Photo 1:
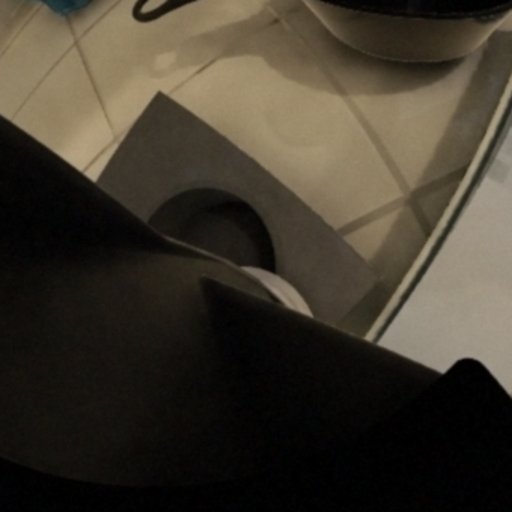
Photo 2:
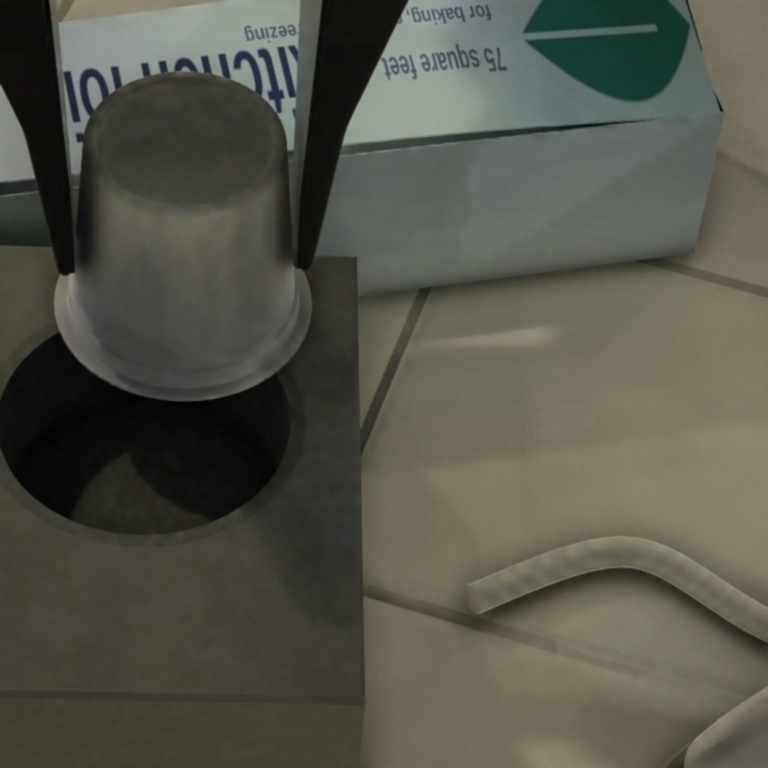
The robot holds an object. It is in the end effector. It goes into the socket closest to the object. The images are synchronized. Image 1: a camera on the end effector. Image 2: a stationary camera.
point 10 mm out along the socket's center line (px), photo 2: (144, 385)
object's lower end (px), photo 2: (183, 303)
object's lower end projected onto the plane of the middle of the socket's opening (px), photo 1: (243, 344)
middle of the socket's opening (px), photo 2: (144, 419)
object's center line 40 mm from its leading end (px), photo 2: (185, 161)
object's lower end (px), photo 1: (242, 345)
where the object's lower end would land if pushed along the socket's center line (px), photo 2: (183, 305)
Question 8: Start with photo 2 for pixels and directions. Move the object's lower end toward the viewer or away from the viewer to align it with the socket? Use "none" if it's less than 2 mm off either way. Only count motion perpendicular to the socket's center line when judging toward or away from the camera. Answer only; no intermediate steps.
toward
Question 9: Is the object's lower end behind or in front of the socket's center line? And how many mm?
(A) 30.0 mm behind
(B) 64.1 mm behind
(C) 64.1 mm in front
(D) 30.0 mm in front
A
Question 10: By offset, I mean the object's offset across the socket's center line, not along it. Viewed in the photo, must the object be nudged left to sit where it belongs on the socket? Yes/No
Yes
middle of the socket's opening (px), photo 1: (197, 267)
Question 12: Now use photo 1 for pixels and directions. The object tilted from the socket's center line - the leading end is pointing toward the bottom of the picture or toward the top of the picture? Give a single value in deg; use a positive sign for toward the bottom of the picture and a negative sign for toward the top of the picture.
1
